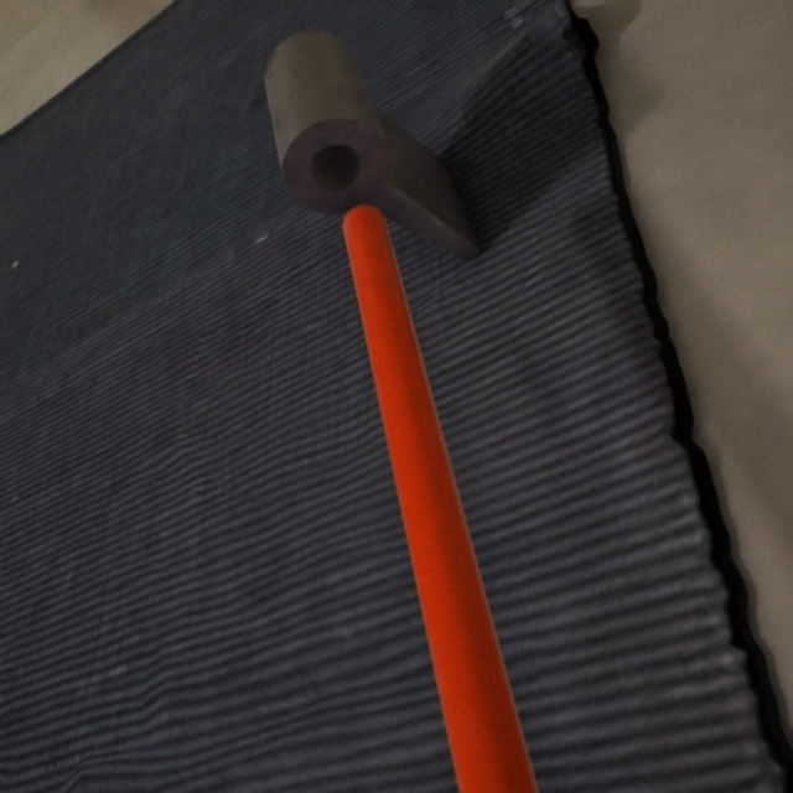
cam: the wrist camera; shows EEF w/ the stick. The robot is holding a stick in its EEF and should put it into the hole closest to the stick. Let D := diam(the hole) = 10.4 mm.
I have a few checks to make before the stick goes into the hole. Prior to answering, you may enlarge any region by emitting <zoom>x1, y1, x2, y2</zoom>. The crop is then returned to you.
<zoom>240, 90, 460, 310</zoom>
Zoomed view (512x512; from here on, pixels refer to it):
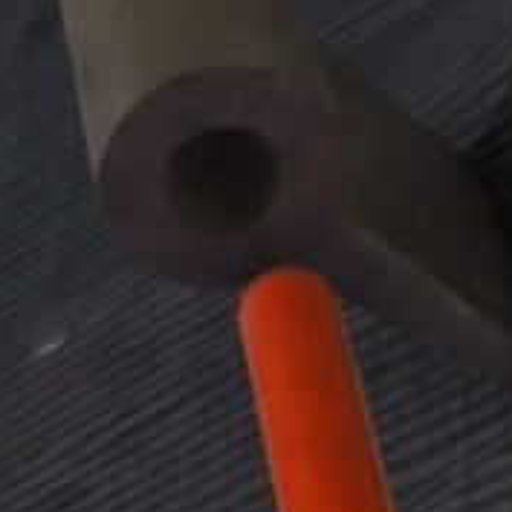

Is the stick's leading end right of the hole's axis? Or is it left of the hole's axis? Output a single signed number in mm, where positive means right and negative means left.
2.3

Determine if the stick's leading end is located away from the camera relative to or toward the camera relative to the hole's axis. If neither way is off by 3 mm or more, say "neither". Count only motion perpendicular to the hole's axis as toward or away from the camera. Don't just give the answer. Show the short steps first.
Leading end at [288, 309], hole at [224, 181]
Gap along the axis ≈ 13.8 mm
Pushed straight in, it lands at [262, 219]
Its miss has a component of 46.5 px away from the camera
Scale that way ≈ 10.29 px/mm
Offset = 46.5 / 10.29 = 4.5 mm
Answer: away

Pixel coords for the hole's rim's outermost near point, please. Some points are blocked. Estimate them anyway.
[209, 128]

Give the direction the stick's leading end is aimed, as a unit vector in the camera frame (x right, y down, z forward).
[-0.16, -0.69, 0.71]

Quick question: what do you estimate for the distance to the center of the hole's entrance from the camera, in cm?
18.5 cm

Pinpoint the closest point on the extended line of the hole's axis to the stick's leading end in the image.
[248, 271]

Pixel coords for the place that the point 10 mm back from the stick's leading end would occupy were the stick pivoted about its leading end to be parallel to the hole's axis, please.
[308, 381]
